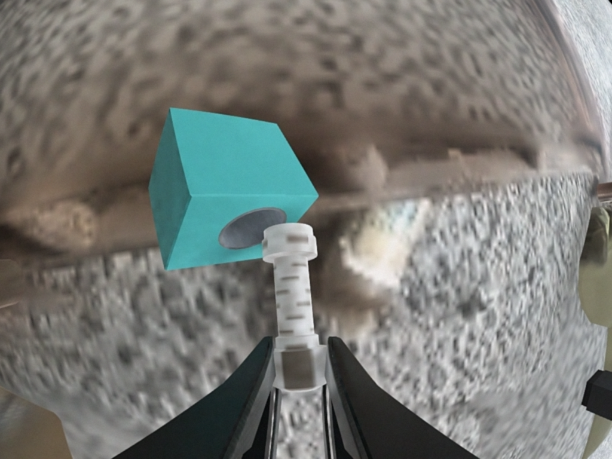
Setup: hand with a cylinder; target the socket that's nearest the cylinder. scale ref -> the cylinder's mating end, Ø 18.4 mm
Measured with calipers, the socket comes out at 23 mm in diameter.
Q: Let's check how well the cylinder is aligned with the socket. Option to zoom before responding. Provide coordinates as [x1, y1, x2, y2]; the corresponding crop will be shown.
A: [180, 110, 500, 430]
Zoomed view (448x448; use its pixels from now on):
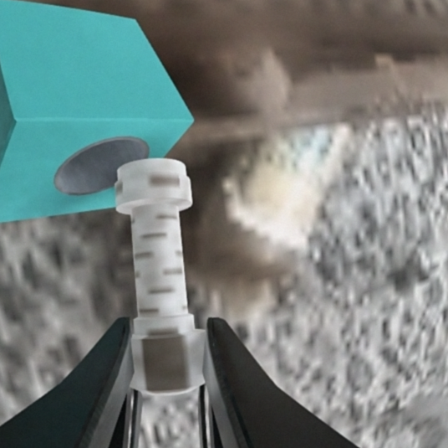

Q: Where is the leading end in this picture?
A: (151, 168)

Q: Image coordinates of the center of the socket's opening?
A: (102, 168)

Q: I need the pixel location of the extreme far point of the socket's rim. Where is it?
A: (112, 185)

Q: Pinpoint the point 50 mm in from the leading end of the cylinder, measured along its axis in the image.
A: (168, 373)

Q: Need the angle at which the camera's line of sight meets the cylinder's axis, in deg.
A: 72 degrees

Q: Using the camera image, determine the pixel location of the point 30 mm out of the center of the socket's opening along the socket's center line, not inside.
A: (150, 277)

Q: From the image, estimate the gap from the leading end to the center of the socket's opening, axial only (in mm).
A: 5.0 mm

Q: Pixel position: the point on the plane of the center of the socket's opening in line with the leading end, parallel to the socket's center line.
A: (143, 152)

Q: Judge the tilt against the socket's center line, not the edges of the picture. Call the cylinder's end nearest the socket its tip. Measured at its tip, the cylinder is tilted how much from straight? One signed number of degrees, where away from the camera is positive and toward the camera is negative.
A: -6°

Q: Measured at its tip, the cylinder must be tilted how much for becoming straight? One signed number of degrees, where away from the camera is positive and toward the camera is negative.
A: +6°

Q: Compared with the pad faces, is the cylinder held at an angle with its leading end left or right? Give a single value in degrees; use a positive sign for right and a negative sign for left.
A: -5

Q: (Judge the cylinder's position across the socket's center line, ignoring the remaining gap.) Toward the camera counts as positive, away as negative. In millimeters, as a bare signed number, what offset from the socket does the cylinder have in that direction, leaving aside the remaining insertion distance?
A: -1.2

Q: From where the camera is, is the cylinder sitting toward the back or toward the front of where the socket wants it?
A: back

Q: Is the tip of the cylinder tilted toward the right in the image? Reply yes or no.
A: yes

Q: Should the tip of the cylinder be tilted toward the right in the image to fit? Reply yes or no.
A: no

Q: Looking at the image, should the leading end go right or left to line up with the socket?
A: left

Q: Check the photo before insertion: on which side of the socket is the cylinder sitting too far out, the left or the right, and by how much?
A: The right, 11.1 mm
